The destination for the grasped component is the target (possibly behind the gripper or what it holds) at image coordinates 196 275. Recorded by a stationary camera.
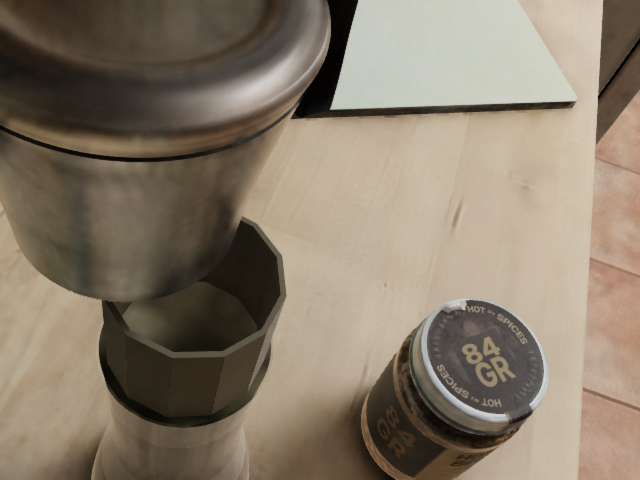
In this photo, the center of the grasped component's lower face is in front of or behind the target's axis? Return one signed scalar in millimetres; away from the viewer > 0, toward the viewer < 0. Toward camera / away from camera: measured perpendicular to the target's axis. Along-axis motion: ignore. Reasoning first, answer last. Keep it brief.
Lower end at (129, 210), target at (196, 275)
Gap along the axis ≈ 9.9 mm
Pushed straight on, it lands at (129, 235)
Its miss has a component of 37.1 px away from the viewer
Scale that way ≈ 3.58 px/mm
Offset = 37.1 / 3.58 = 10.4 mm
Answer: 10.4
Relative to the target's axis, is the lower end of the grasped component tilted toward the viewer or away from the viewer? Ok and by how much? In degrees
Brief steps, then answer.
Lower end at (129, 210)
50 mm back along its center line: (132, 28)
If it were straight, that would be at (124, 30)
The difference has a component of 3.1 px away from the viewer
At about 3.95 px/mm, that's 3.1 / 3.95 = 0.8 mm
Its back end leans asin(0.8 / 50) = 1° that way, so its lower end points toward the viewer
Answer: Toward, 1 degree
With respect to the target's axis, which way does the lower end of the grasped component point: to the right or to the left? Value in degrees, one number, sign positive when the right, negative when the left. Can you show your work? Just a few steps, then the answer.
Lower end at (129, 210)
50 mm back along its center line: (132, 28)
If it were straight, that would be at (124, 30)
The difference has a component of 7.4 px to the right
At about 6.27 px/mm, that's 7.4 / 6.27 = 1.2 mm
Its back end leans asin(1.2 / 50) = 1° that way, so its lower end points to the left
Answer: -1
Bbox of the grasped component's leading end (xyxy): [11, 131, 237, 303]
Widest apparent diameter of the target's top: 185 px
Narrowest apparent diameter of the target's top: 155 px
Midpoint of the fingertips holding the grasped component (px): (134, 144)
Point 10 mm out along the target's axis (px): (199, 251)
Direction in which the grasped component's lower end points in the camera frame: [-0.23, 0.57, 0.79]
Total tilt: 2 degrees
